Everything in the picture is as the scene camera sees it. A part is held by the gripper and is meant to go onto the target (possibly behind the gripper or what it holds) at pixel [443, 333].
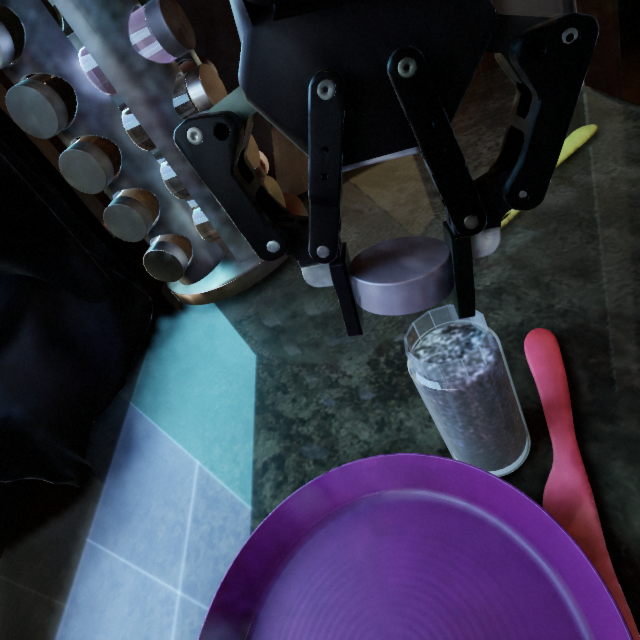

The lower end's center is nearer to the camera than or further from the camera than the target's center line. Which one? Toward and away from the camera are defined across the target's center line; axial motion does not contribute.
further
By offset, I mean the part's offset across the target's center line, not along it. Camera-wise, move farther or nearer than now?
Nearer
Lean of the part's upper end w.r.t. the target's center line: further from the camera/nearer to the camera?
further
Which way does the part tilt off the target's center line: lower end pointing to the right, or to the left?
left
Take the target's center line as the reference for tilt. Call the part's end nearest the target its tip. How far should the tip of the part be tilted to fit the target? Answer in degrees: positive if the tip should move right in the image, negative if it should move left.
+12°
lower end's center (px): (403, 288)
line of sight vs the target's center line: 47°
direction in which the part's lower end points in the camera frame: [0.24, 0.82, 0.51]
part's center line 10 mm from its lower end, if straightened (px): (395, 271)
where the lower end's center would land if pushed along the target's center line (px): (418, 322)
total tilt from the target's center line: 14°
